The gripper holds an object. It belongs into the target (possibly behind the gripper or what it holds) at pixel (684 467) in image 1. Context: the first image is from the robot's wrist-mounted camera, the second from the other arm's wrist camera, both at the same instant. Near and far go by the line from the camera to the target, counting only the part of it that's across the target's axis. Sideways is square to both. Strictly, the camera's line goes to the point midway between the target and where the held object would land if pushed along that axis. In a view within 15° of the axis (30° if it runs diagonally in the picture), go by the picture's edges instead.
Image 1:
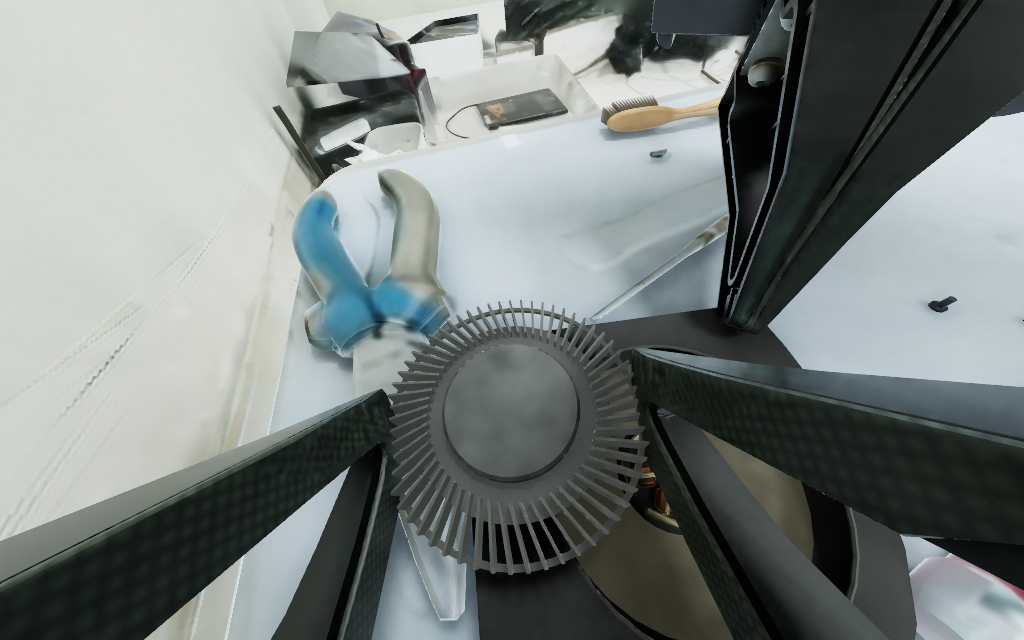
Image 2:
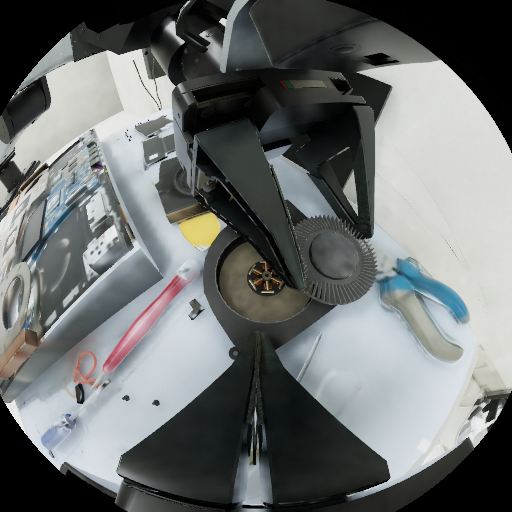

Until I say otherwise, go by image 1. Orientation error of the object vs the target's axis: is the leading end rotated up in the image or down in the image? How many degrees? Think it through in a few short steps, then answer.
Leading end at (512, 410)
10 mm back along its center line: (507, 395)
If it were straight, that would be at (508, 396)
The difference has a component of 0.9 px up in the image
At about 4.64 px/mm, that's 0.9 / 4.64 = 0.2 mm
Its tail end leans asin(0.2 / 10) = 1° that way, so its leading end points down in the image
Answer: 1 degree down
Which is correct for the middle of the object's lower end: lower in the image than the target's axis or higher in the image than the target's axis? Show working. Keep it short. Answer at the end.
Leading end at (512, 410), target at (684, 467)
Gap along the axis ≈ 5.5 mm
Pushed straight in, it lands at (513, 416)
Its miss has a component of 54.4 px up in the image
Scale that way ≈ 4.5 px/mm
Offset = 54.4 / 4.5 = 12.1 mm
Answer: higher
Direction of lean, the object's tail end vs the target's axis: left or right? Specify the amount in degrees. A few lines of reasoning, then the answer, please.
Leading end at (512, 410)
10 mm back along its center line: (507, 395)
If it were straight, that would be at (508, 396)
The difference has a component of 0.7 px left
At about 4.74 px/mm, that's 0.7 / 4.74 = 0.1 mm
Its tail end leans asin(0.1 / 10) = 1° that way, so its leading end points right
Answer: 1 degree left
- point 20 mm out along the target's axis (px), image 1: (731, 451)
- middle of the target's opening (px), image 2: (267, 271)
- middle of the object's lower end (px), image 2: (332, 257)
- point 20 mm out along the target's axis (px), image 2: (269, 253)
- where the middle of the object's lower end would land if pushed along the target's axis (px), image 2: (329, 261)
